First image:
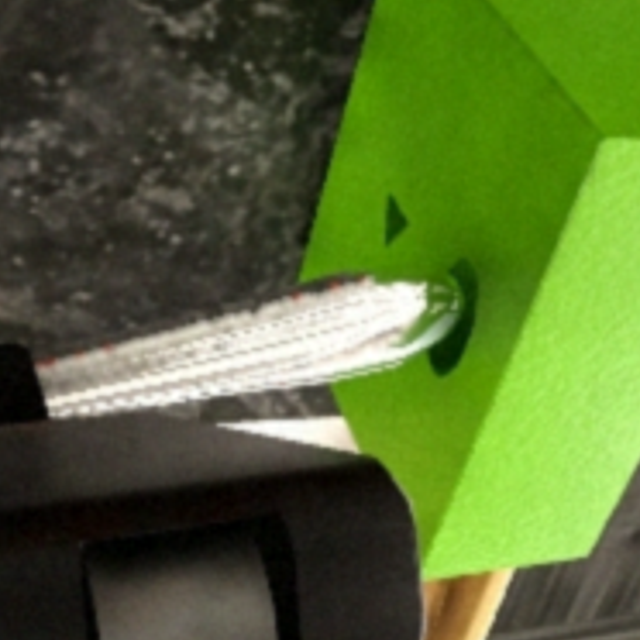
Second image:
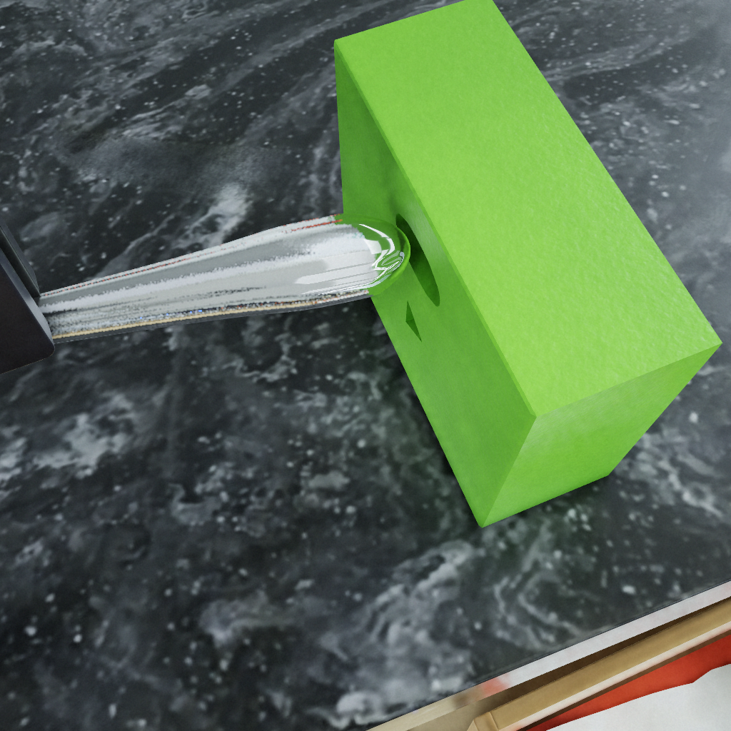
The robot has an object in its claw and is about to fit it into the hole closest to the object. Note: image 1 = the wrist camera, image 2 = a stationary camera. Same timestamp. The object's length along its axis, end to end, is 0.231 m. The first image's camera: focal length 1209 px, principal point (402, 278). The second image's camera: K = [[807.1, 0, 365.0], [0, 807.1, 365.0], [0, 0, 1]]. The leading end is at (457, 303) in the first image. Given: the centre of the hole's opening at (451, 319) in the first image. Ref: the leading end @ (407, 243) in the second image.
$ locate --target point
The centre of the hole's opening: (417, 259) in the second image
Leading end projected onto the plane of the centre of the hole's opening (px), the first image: (460, 303)
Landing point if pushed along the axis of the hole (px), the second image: (409, 242)

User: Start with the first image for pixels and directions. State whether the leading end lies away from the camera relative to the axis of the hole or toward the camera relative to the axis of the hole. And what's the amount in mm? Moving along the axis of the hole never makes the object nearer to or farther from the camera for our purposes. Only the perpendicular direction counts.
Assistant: 3.4 mm toward

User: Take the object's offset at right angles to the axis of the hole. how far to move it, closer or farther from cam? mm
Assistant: farther, 3.4 mm
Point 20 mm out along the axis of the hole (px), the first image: (347, 323)
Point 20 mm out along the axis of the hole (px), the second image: (334, 288)

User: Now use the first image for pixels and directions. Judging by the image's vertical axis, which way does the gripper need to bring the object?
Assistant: Down

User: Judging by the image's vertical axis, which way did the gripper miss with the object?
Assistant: Up
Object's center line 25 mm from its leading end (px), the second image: (303, 267)
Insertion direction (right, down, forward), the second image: [0.93, -0.35, 0.15]
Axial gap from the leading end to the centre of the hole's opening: 0.5 mm

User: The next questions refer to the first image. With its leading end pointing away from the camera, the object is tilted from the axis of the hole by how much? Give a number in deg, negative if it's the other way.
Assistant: 8

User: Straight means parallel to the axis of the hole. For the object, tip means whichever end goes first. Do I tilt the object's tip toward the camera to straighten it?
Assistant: Yes.
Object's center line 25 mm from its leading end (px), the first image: (336, 325)

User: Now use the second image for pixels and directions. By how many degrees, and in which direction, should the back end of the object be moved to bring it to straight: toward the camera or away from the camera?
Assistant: 9°, away from the camera

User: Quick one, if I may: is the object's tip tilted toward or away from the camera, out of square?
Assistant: Away
